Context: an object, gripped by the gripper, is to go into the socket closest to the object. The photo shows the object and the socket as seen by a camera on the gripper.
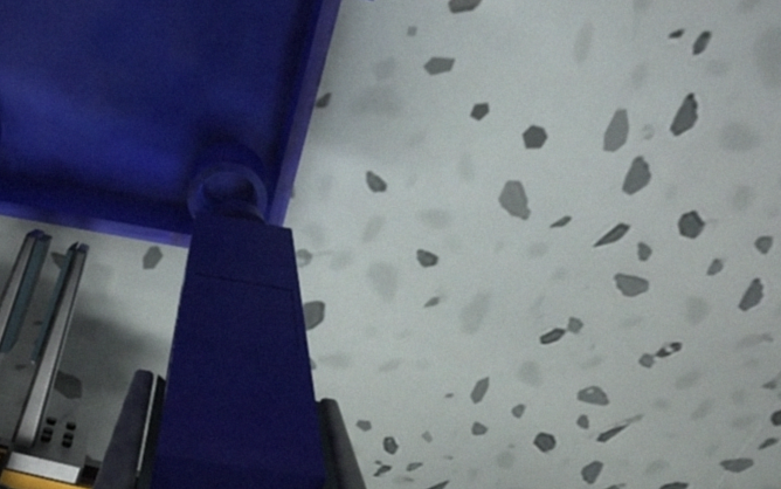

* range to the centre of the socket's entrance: 27.5 cm
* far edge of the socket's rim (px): (226, 227)
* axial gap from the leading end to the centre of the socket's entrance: 41 mm
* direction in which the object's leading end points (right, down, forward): [-0.04, -0.46, 0.89]
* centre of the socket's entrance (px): (227, 200)
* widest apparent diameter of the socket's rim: 62 px
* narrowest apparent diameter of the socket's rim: 56 px
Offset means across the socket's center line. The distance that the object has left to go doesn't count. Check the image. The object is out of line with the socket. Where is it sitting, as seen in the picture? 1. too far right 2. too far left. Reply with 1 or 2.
1
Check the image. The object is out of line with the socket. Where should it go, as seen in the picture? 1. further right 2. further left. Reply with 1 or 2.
2
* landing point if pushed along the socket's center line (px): (236, 180)
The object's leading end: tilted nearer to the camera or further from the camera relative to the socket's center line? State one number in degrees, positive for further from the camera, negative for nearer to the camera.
1
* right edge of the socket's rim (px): (258, 201)
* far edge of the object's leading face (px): (234, 252)
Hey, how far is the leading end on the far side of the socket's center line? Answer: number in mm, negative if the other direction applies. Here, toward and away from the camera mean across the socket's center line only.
-9
